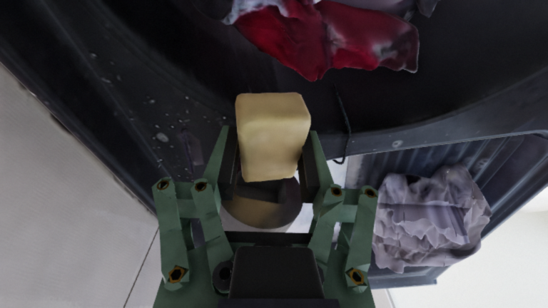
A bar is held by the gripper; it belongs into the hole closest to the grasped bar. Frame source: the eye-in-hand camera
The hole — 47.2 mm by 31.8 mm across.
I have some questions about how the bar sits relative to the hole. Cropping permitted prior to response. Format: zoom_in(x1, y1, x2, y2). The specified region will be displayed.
zoom_in(190, 50, 360, 220)
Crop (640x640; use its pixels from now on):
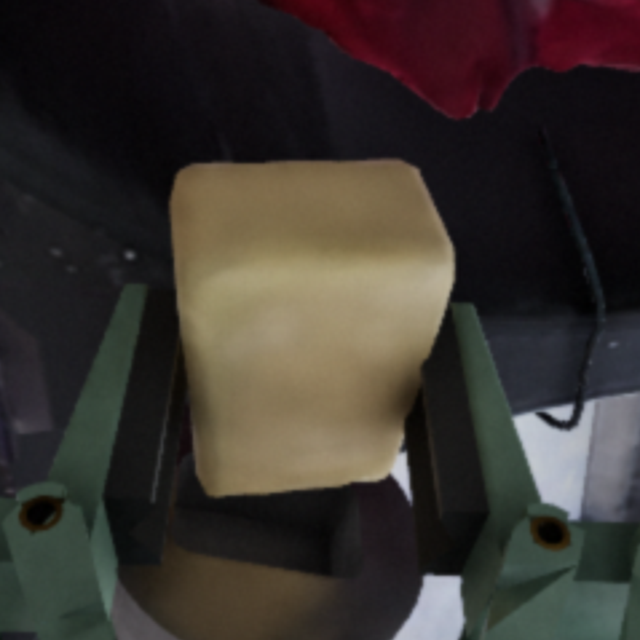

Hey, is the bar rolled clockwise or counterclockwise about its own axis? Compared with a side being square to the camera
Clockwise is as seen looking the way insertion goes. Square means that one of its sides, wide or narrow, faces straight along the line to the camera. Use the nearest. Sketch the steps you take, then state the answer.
Across its leading end, its midline runs from [201, 452] to [374, 435]
Square to the camera, that would run from [202, 434] to [377, 453]
So it's rolled about 14° counterclockwise
=> counterclockwise

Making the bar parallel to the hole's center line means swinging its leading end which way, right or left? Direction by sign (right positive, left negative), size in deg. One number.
-9

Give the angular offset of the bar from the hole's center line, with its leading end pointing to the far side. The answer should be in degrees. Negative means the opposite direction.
14

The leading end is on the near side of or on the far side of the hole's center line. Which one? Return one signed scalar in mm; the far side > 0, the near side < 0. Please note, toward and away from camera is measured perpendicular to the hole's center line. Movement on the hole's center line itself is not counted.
9.1

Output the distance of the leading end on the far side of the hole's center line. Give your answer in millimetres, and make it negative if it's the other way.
9.1

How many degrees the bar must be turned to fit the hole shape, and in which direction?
11° clockwise

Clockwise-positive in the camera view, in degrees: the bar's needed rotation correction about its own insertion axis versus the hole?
11°

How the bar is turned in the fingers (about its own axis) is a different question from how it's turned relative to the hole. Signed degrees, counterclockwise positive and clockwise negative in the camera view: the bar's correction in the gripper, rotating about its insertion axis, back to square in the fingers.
-10°

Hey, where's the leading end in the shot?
[290, 444]

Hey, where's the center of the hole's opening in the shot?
[270, 512]

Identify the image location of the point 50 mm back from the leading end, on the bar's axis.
[306, 298]

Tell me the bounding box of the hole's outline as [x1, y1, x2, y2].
[167, 447, 365, 582]

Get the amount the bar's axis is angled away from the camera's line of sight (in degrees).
34°

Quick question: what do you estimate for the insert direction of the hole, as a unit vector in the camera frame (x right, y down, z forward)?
[-0.30, 0.72, 0.62]

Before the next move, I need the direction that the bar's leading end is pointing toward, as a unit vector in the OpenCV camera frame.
[-0.09, 0.61, 0.79]

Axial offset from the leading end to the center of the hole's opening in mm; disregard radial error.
15.3 mm

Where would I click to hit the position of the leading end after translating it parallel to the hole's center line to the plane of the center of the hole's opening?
[273, 484]
